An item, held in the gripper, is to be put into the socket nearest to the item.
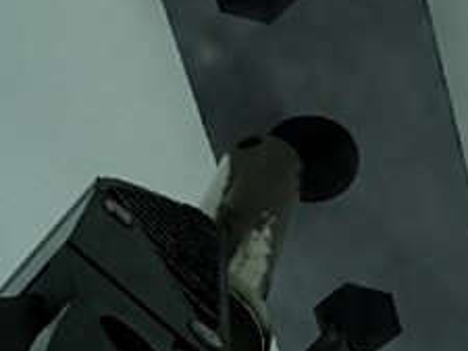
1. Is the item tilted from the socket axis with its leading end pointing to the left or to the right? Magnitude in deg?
right, 7°

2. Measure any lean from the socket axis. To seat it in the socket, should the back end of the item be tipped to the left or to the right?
right

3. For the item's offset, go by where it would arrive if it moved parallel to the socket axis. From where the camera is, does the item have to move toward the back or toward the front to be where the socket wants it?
back

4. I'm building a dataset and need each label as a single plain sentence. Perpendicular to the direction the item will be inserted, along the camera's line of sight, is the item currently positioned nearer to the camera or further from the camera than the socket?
It is positioned nearer to the camera.

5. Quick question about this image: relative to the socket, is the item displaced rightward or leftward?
It's displaced leftward.

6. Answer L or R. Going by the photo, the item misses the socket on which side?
L

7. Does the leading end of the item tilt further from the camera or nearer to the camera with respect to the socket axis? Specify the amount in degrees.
further, 1°
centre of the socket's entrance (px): (309, 159)
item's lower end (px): (263, 171)
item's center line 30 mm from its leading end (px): (235, 237)
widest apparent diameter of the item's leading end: 86 px
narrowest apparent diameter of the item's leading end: 75 px
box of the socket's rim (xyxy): [260, 115, 359, 202]
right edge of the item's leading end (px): (305, 179)
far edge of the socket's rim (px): (304, 202)
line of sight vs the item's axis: 29°
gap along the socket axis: 14 mm
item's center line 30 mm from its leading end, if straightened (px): (252, 243)
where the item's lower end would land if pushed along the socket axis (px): (267, 143)
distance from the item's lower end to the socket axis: 11 mm
